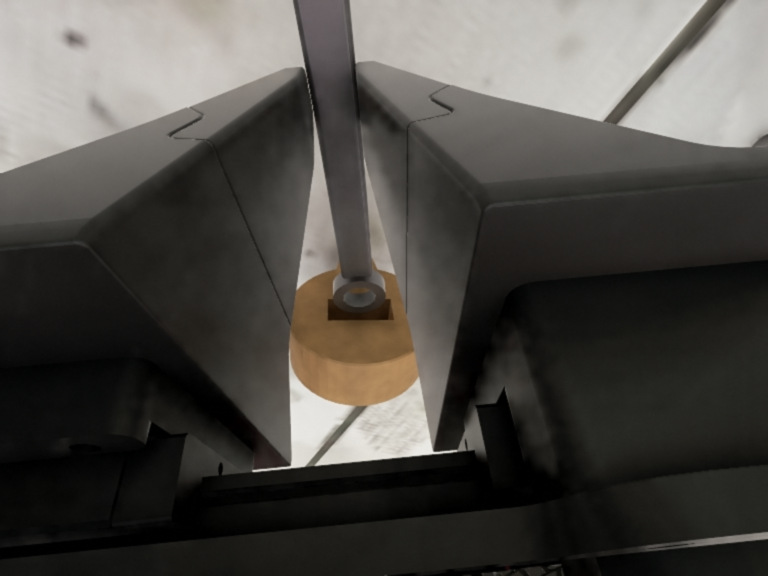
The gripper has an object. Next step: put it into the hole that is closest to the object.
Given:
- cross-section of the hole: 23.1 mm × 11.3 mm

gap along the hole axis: 1.7 mm
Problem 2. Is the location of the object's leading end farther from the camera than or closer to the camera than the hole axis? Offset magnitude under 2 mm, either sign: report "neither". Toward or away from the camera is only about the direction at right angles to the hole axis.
neither
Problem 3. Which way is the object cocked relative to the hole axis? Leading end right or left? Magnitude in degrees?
right, 7°
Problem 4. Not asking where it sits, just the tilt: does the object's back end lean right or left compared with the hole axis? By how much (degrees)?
left, 7°
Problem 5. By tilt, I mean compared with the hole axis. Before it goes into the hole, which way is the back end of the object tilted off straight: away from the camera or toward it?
The back end is tilted 14° toward the camera.
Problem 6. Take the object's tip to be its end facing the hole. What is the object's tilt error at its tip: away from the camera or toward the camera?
The tip is off by 14° away from the camera.
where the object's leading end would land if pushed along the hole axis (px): x=360, y=309
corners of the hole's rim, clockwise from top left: x=327, y=299, x=390, y=299, x=394, y=320, x=327, y=320
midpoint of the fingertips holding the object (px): x=338, y=82
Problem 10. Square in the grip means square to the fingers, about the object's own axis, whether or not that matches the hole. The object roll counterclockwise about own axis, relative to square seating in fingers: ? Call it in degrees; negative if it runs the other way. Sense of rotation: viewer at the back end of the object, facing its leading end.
-1
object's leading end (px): x=361, y=305
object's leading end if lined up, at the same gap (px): x=360, y=305
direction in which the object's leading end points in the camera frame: [0.04, 0.61, 0.79]
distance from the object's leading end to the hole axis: 0.2 mm
